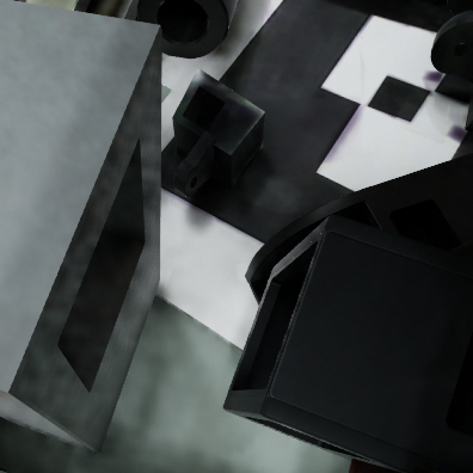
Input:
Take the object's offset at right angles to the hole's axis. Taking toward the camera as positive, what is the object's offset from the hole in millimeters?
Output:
-12.0 mm
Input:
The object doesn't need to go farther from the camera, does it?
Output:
No, it doesn't.
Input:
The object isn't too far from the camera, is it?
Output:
Yes, it is.
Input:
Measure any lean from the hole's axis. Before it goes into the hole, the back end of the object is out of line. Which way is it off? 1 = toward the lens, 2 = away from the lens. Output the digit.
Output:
2
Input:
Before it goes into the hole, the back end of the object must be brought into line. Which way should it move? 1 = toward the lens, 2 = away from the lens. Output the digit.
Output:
1
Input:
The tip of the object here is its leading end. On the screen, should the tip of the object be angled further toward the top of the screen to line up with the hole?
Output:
No
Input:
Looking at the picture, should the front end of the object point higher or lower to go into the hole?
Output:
lower
